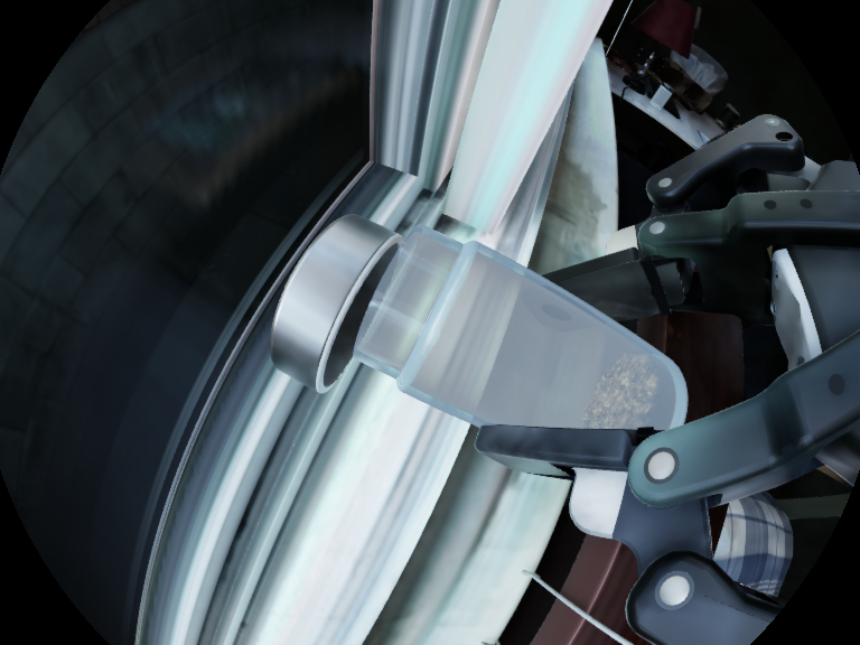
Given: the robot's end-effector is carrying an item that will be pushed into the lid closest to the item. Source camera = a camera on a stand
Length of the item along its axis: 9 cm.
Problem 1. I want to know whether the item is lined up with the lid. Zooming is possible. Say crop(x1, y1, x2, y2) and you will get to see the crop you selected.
crop(290, 40, 770, 520)
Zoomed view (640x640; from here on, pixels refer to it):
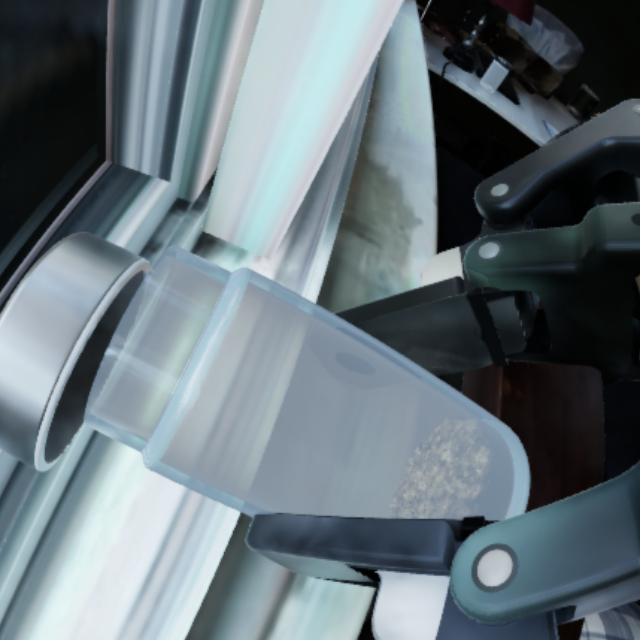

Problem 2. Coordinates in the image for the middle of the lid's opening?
(97, 367)

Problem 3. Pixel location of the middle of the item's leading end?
(131, 335)

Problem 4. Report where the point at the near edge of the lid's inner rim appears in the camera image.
(73, 364)

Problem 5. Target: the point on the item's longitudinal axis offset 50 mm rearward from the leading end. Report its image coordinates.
(351, 444)

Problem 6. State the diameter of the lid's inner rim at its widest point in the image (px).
214 px

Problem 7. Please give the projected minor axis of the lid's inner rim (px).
36 px

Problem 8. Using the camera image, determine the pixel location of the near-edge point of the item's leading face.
(118, 321)

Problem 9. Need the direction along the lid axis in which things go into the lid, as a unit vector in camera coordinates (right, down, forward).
[-0.89, -0.45, -0.04]

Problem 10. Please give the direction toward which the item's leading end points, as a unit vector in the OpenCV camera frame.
[-0.90, -0.44, -0.03]

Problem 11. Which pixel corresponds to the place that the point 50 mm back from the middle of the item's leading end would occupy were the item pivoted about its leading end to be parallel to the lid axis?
(349, 445)

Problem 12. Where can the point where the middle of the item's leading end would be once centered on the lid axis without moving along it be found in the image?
(110, 374)

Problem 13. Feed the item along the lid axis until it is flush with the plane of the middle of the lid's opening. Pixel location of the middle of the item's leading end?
(118, 328)

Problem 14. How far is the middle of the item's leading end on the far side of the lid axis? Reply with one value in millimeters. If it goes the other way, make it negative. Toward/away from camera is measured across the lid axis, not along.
+2.1

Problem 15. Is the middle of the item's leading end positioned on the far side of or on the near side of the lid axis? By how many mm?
far side, 2.1 mm

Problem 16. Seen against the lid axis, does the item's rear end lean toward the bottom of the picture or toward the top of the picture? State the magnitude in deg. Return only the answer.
0°

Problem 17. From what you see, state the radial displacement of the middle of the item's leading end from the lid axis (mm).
8.7 mm
